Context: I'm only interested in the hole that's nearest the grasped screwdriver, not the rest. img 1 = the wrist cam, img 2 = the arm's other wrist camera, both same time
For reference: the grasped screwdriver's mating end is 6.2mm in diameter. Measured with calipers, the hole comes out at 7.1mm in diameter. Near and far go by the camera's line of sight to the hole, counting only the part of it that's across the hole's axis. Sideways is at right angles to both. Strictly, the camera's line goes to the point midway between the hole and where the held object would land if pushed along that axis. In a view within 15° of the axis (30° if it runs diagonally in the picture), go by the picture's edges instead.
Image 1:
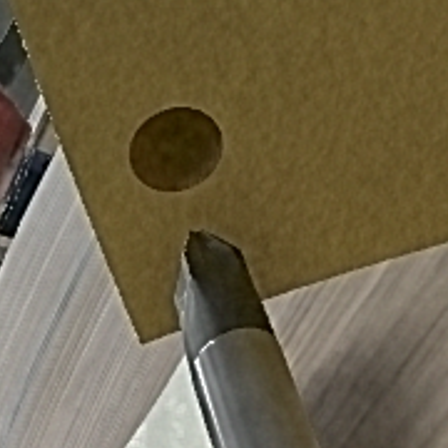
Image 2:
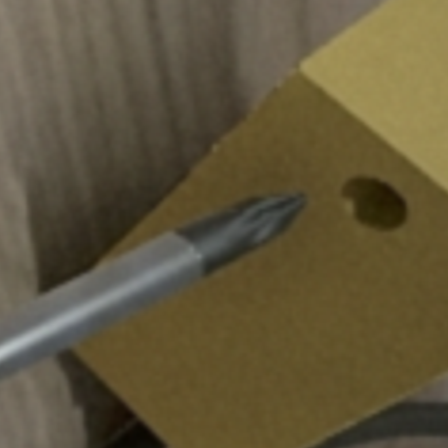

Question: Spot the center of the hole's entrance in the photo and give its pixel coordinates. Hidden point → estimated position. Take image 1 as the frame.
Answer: (175, 150)

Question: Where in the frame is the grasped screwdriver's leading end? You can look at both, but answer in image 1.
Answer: (195, 235)

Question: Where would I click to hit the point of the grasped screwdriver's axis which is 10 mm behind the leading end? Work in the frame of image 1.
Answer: (221, 317)

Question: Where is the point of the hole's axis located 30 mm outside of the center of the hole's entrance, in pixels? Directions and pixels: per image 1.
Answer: (161, 380)

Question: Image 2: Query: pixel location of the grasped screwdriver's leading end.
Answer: (303, 195)

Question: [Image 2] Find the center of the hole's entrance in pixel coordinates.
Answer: (373, 203)

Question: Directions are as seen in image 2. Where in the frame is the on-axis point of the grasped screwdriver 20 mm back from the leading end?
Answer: (142, 276)

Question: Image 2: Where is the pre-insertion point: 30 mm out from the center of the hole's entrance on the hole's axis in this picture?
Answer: (182, 349)

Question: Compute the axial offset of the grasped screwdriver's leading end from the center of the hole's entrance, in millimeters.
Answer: 5 mm

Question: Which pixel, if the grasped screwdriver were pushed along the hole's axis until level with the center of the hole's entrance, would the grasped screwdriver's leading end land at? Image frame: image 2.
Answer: (334, 172)

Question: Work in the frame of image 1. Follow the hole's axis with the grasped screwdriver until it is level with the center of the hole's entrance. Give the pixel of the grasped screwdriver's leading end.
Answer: (196, 203)

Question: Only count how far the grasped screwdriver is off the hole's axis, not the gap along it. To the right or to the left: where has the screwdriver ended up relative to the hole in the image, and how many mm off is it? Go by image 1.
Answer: To the right, 2 mm

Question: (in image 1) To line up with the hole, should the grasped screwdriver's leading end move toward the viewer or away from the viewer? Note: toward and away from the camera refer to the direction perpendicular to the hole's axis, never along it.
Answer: Toward

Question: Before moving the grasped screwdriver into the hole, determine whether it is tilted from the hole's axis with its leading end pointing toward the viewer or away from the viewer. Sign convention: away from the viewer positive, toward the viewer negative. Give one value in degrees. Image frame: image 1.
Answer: -7

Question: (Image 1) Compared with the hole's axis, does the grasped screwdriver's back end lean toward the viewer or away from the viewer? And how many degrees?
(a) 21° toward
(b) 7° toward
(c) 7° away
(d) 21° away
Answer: c
